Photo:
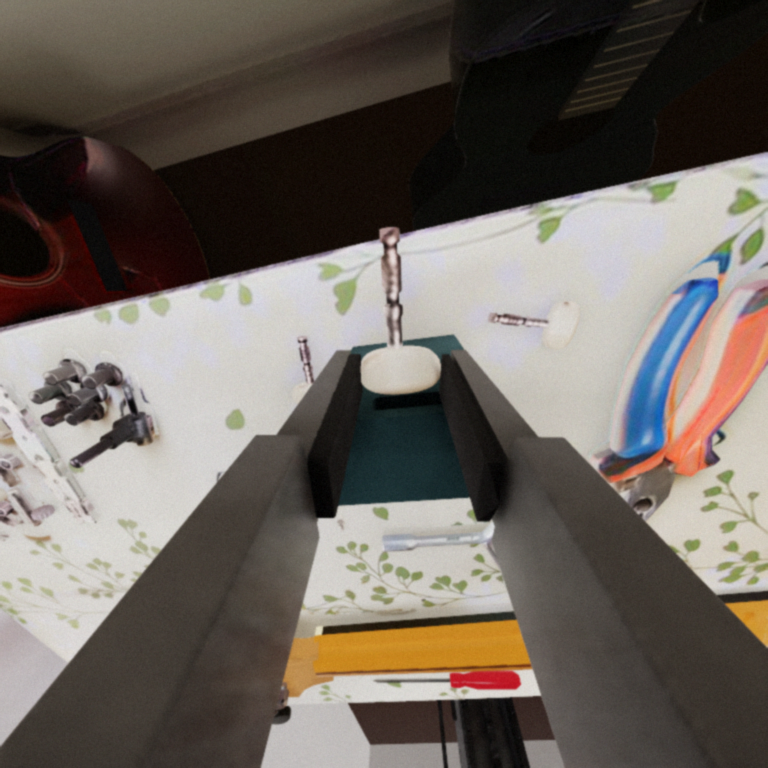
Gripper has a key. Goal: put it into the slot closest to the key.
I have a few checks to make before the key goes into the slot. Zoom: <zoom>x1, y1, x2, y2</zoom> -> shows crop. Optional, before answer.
<zoom>250, 180, 570, 500</zoom>
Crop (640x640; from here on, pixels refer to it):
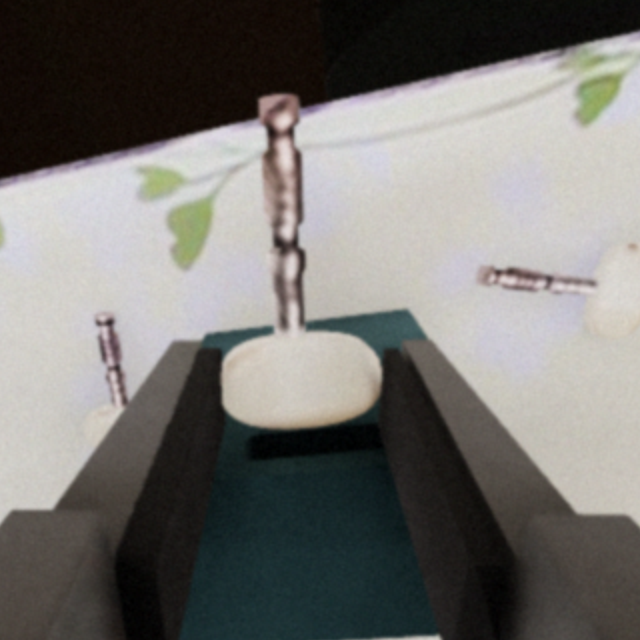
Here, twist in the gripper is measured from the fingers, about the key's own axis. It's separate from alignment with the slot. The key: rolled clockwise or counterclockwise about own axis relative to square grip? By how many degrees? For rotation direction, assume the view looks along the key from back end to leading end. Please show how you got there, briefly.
Across its leading end, its midline runs from [245, 428] to [359, 418]
Square in the fingers, that would run from [245, 426] to [360, 420]
So it's rolled about 6° counterclockwise
Answer: 6 deg counterclockwise
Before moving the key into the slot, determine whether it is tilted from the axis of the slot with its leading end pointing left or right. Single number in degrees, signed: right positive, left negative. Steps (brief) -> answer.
Leading end at [303, 423]
30 mm back along its center line: [291, 213]
If it were straight, that would be at [275, 216]
The difference has a component of 16.0 px right
At about 7.59 px/mm, that's 16.0 / 7.59 = 2.1 mm
Its back end leans asin(2.1 / 30) = 4° that way, so its leading end points left
Answer: -4
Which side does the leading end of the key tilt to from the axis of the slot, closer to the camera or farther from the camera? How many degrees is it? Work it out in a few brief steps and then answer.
If it were straight, the key would be seen about 65° from end-on
It's seen about 70° from end-on
Its back end leans 70 - 65 = 5° farther from the camera, so its leading end points closer to the camera
Answer: 5 deg closer
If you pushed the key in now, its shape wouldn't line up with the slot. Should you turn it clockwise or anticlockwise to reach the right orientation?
Turn it clockwise.
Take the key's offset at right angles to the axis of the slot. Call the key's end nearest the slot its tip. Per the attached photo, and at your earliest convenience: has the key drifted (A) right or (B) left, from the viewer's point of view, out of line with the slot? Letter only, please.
B
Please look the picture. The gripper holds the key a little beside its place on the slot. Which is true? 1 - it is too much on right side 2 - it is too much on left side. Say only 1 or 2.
2
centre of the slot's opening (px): [328, 440]
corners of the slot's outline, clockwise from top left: [247, 436], [410, 419], [420, 444], [242, 462]
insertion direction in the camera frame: [0.14, 0.91, 0.39]
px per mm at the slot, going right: 6.7
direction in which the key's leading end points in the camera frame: [0.07, 0.95, 0.31]
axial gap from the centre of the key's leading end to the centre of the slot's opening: 2.9 mm
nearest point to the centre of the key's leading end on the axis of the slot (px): [326, 422]
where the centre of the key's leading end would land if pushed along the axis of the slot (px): [305, 440]
